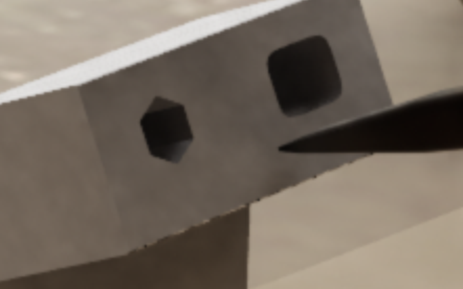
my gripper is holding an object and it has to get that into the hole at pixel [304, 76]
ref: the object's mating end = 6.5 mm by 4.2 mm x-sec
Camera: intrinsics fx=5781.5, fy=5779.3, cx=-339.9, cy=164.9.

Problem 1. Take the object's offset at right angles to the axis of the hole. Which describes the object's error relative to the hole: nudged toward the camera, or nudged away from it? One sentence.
It's nudged toward the camera.
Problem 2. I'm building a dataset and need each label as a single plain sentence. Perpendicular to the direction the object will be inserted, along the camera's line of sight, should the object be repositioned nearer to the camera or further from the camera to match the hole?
It should be repositioned further from the camera.
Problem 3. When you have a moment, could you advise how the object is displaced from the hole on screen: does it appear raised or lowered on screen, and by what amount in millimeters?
Lowered, 6.9 mm
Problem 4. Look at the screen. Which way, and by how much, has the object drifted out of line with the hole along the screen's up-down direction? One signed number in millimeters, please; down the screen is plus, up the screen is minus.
+6.9 mm
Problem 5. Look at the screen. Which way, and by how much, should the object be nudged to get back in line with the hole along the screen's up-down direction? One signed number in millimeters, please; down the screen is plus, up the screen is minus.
-6.9 mm
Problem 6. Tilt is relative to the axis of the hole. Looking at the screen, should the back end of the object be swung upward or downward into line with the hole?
upward
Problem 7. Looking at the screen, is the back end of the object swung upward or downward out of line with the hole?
downward
